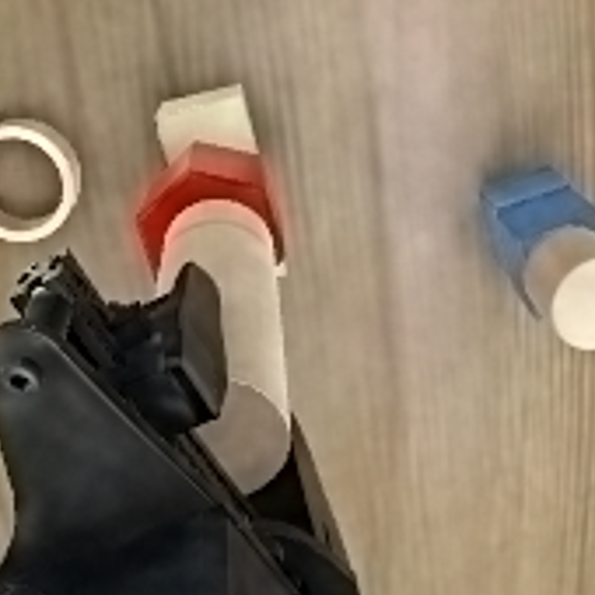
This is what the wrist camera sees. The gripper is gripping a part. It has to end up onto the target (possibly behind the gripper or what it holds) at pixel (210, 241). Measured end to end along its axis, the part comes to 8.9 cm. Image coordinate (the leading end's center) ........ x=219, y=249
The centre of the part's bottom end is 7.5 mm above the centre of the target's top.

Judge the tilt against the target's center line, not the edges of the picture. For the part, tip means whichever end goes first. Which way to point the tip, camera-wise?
Away from the camera.
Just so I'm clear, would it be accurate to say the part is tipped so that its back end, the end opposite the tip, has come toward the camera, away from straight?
No
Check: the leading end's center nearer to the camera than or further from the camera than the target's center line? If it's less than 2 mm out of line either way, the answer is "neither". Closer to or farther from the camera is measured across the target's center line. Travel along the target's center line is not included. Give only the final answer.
neither
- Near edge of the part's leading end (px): x=223, y=198
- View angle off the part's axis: 24 deg
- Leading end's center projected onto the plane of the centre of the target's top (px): x=219, y=240
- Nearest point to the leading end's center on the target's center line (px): x=209, y=249
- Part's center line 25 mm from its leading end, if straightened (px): x=217, y=282
